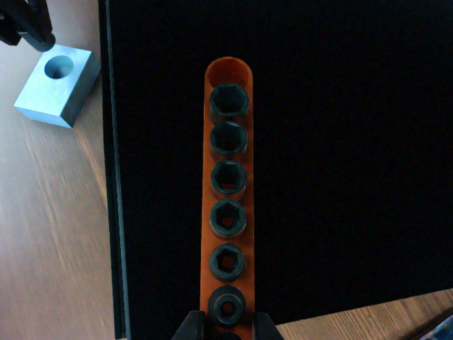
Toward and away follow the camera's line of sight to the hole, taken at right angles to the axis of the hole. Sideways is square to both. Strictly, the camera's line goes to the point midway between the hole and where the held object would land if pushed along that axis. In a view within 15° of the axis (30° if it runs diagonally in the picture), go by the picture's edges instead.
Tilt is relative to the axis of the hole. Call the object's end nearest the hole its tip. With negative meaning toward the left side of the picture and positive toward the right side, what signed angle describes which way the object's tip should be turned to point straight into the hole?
-7°
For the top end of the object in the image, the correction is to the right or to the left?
right
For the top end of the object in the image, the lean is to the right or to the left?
left
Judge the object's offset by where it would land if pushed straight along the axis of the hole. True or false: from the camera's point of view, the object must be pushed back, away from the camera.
False
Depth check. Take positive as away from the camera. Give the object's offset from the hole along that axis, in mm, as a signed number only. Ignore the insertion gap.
+6
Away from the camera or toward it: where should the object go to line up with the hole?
Toward it
